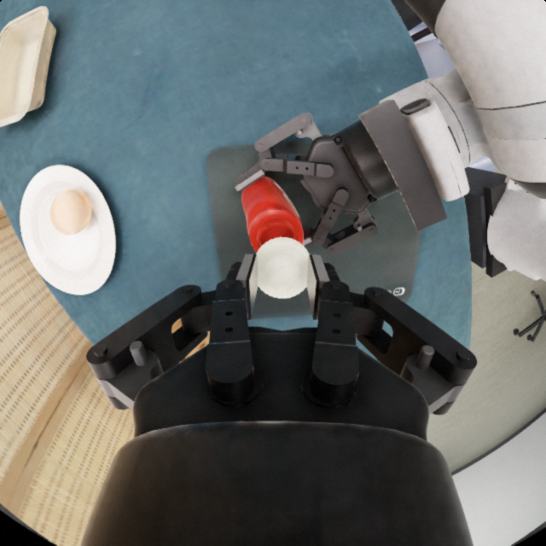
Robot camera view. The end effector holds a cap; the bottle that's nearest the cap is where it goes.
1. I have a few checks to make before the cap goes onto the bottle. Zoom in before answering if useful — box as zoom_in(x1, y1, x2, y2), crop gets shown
zoom_in(230, 180, 360, 310)
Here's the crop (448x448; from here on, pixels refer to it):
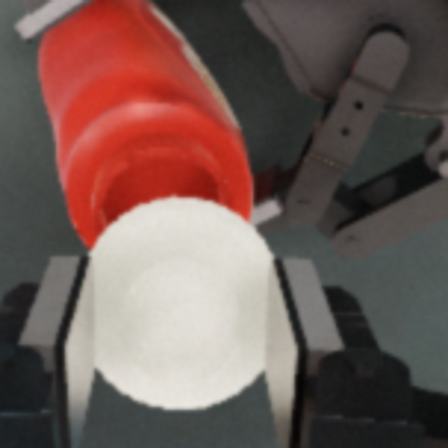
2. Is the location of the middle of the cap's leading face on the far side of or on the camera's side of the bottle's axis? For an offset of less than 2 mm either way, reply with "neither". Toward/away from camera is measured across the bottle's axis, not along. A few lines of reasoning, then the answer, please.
Leading end at (180, 296), bottle at (163, 214)
Gap along the axis ≈ 21.9 mm
Pushed straight on, it lands at (172, 255)
Its miss has a component of 41.5 px away from the camera
Scale that way ≈ 4.4 px/mm
Offset = 41.5 / 4.4 = 9.4 mm
Answer: Far side
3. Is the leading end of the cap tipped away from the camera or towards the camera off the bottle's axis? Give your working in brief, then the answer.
If it were straight, the cap would be seen about 24° from end-on
It's seen about 11° from end-on
Its back end leans 24 - 11 = 13° towards the camera, so its leading end points away from the camera
Answer: Away
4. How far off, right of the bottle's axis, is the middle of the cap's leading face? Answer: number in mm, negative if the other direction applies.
0.2
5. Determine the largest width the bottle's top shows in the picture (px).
143 px
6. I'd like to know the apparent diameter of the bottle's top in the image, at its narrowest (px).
134 px
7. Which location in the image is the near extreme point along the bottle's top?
(150, 146)
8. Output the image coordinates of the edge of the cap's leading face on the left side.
(82, 314)
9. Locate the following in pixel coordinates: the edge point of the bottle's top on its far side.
(176, 279)
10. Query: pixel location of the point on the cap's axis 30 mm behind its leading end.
(179, 332)
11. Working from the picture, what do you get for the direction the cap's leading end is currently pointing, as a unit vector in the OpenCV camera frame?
[0.04, -0.22, 0.98]
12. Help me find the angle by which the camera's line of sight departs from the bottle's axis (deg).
19 deg
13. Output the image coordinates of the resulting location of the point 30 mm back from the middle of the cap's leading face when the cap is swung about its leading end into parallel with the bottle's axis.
(194, 371)
